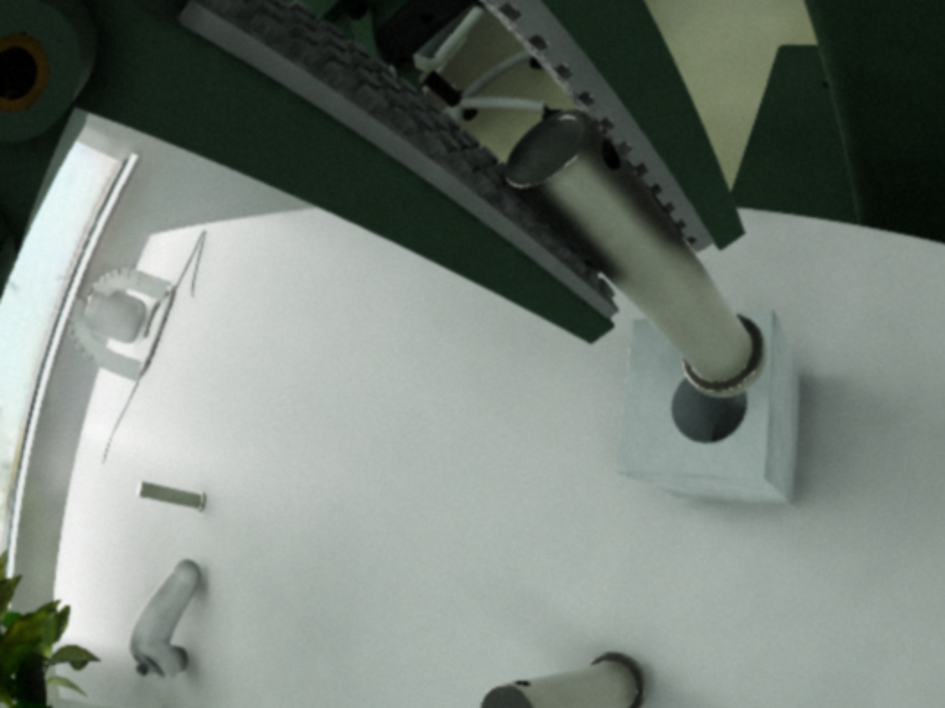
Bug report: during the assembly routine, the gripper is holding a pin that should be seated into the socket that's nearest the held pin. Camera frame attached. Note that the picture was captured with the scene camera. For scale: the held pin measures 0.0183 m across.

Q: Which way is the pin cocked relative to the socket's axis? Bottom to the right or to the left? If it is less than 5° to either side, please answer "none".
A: none

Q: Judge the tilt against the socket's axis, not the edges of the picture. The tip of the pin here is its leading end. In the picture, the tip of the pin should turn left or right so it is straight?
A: left

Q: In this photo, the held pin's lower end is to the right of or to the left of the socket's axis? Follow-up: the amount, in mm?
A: right, 14 mm

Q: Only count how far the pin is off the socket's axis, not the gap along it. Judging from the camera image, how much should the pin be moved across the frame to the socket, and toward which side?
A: 14 mm toward the left

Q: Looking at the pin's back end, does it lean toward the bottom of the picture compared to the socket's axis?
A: no

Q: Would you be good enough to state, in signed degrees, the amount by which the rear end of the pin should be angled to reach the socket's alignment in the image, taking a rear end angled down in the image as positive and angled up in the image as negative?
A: +4.3°
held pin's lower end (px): (726, 358)
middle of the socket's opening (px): (708, 404)
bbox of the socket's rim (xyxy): [671, 366, 747, 443]
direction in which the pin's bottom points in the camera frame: [0.58, 0.29, 0.76]
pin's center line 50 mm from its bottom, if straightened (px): (621, 224)
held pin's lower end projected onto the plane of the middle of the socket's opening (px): (758, 402)
